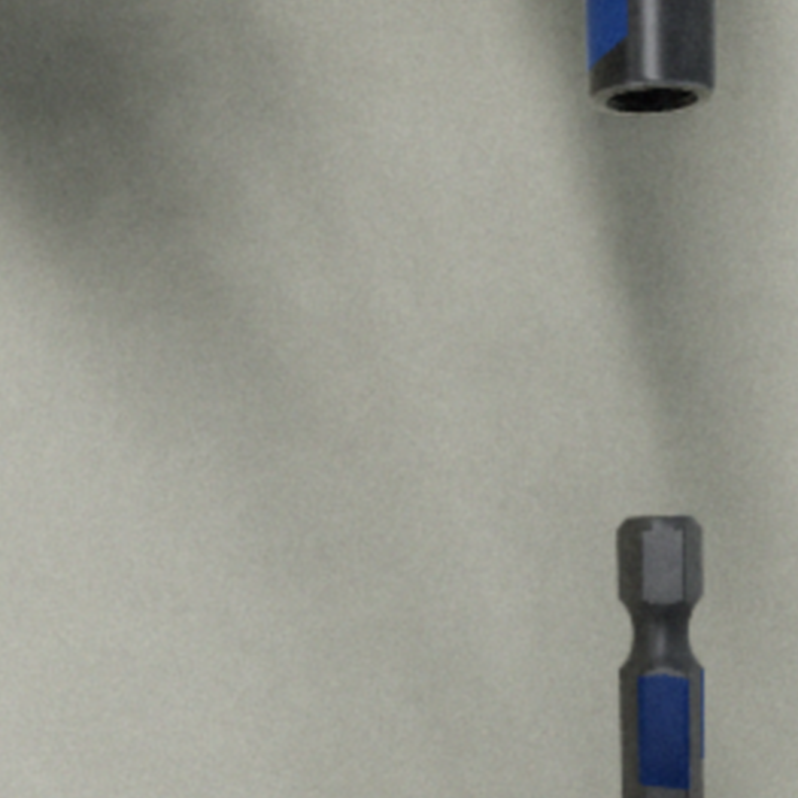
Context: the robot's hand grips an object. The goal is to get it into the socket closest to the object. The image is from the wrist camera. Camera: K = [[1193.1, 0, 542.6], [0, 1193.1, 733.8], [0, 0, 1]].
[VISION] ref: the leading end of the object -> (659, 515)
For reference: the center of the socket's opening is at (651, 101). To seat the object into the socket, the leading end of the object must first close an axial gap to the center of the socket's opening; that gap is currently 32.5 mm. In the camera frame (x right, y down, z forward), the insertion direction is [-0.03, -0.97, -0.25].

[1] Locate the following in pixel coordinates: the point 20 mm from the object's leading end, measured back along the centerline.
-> (661, 752)
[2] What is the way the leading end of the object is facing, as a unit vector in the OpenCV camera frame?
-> [-0.03, -0.98, -0.20]
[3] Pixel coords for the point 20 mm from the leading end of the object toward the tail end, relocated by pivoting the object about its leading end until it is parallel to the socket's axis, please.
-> (661, 748)
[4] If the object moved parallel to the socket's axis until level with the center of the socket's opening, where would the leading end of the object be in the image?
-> (655, 80)
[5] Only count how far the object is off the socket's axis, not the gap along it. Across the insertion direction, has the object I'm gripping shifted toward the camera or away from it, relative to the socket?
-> It has shifted toward the camera.
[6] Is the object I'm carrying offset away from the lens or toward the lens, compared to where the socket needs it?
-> It's offset toward the lens.
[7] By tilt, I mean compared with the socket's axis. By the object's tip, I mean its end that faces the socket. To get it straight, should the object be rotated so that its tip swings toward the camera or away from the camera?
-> Toward the camera
